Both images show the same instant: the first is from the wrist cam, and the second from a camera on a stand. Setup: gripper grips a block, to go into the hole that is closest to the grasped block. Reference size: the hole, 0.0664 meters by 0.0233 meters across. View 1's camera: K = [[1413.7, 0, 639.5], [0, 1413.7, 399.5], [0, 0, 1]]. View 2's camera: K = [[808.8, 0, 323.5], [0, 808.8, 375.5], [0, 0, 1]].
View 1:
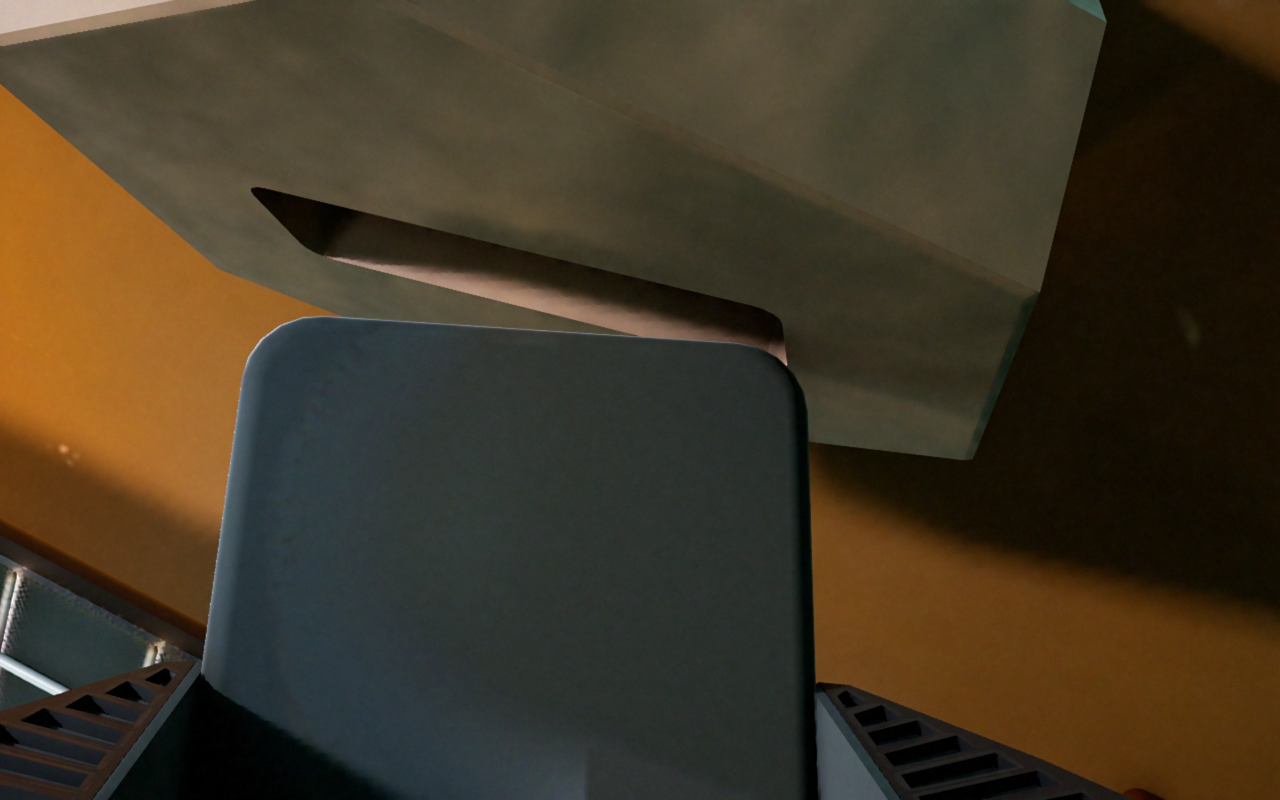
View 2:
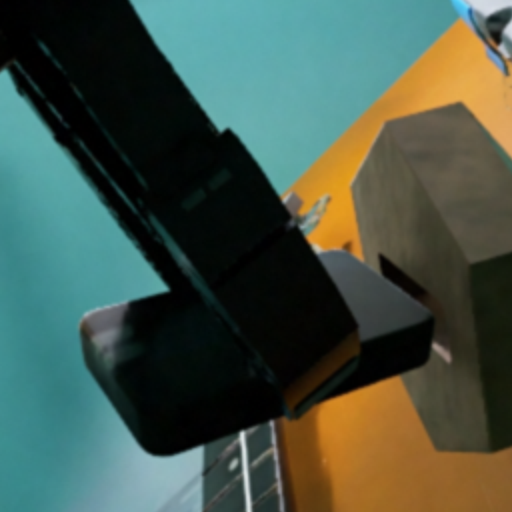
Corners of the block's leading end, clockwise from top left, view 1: [279, 305], [781, 338], [752, 398], [297, 370]
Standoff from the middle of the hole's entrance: 10.5 mm
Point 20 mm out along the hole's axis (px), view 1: [469, 433]
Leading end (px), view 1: [531, 355]
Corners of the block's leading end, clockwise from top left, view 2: [347, 247], [439, 315], [433, 358], [344, 288]
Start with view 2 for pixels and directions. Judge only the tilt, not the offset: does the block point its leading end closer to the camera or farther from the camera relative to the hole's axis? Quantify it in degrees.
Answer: Farther, 18°
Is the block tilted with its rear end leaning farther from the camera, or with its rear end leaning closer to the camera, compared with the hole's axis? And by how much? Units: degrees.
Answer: Closer, 18°
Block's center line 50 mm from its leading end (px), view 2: [267, 337]
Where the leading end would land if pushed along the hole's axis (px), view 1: [558, 272]
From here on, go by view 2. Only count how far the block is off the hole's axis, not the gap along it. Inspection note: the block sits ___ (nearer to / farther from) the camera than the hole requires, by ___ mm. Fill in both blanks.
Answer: Nearer to, 8.4 mm
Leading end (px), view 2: [388, 300]
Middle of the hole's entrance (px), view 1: [521, 280]
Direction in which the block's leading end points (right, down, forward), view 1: [0.02, -0.92, 0.39]
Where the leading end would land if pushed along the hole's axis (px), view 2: [415, 292]
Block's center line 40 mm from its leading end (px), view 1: [512, 704]
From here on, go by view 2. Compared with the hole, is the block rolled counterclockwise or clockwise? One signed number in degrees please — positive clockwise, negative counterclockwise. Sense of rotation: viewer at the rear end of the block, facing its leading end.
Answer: 13
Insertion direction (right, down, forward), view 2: [0.94, -0.29, 0.16]
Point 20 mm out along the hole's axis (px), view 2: [361, 318]
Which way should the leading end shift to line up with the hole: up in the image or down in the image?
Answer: Down
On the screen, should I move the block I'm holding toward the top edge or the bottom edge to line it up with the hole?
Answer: bottom
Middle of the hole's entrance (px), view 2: [411, 303]
